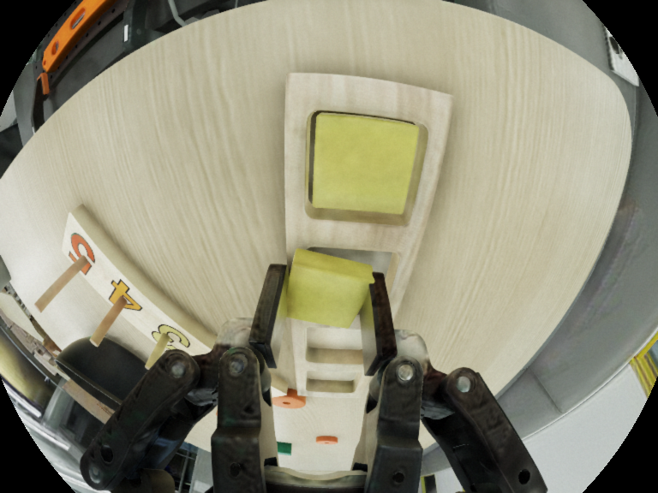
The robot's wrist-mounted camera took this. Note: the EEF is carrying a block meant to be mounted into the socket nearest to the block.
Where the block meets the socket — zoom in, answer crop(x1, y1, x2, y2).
crop(200, 160, 470, 430)
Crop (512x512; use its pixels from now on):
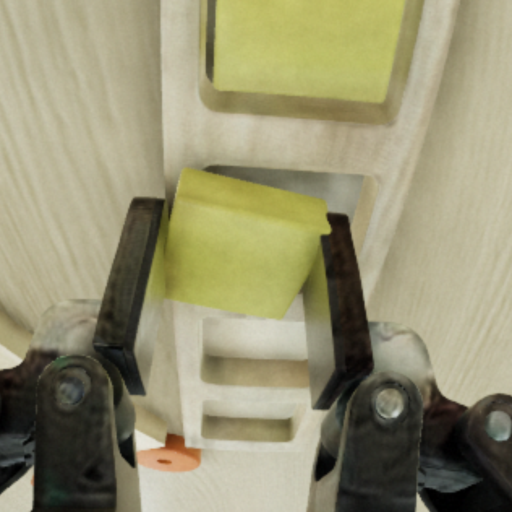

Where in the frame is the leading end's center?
[237, 233]

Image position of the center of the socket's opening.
[282, 239]

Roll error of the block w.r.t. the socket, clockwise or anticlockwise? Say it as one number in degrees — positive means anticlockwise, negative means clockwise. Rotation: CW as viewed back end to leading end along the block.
-11.7

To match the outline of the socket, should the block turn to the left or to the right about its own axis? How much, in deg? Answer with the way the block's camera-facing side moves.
left, 11.7 deg

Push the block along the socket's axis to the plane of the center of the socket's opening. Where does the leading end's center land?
[237, 230]

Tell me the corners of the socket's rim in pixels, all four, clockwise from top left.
[197, 163], [383, 176], [346, 295], [196, 288]

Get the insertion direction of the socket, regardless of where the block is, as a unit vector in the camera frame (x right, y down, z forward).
[0.02, -0.55, 0.84]

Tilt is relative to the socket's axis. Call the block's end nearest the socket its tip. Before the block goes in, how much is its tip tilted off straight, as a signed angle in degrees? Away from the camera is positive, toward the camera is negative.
-2.6°

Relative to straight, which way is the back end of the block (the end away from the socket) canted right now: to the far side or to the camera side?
Far side

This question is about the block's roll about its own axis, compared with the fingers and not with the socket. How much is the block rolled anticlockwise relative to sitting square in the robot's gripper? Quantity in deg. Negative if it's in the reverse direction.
-11.7

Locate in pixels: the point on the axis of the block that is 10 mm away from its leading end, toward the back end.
[236, 266]

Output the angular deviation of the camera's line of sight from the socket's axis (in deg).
42.7 deg

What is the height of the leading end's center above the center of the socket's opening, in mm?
1 mm

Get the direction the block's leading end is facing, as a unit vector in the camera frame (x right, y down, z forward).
[0.02, -0.59, 0.81]

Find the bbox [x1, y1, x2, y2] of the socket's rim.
[196, 163, 383, 295]
